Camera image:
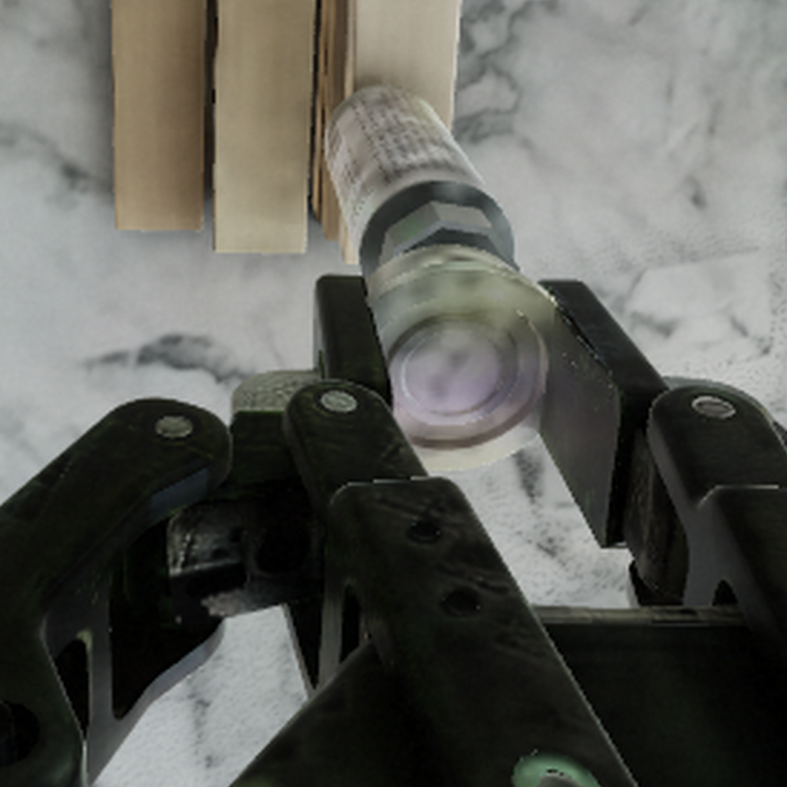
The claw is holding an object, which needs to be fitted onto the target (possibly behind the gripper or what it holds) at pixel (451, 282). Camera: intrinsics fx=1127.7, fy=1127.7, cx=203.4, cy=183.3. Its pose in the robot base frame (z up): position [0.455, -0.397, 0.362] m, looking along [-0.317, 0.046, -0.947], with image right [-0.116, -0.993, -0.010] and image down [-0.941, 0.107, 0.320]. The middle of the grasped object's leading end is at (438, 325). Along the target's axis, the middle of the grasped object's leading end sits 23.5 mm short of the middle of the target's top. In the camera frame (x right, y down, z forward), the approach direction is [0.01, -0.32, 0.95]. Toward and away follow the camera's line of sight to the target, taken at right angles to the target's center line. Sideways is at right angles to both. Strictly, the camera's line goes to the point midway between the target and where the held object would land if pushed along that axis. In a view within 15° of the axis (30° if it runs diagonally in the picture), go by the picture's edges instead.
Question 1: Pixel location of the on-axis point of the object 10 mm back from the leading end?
(449, 363)
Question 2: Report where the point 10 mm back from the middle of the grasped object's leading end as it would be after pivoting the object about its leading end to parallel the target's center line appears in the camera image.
(451, 355)
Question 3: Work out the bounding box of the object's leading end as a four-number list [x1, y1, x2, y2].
[344, 243, 532, 400]
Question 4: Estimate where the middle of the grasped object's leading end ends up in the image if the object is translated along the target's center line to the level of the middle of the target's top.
(412, 265)
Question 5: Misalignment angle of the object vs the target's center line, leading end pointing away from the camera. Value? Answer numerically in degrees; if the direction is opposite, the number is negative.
-7.1
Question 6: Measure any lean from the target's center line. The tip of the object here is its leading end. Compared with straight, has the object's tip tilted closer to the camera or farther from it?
Closer to the camera.
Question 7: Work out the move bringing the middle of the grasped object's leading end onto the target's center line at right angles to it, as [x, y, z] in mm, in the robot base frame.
[-4.0, -6.5, 0.0]
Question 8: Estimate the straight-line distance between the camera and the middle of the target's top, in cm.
20.1 cm
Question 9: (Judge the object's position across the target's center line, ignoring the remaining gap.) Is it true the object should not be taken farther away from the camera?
No
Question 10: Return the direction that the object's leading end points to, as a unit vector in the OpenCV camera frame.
[0.01, -0.45, 0.89]
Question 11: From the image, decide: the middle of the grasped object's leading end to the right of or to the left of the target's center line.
Left
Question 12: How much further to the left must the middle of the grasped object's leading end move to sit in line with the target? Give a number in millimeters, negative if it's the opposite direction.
-4.8
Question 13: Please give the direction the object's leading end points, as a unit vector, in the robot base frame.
[0.14, -0.02, -0.99]
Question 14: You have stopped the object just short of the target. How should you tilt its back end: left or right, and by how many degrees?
Right, 3.8°
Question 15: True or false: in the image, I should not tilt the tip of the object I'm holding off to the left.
False
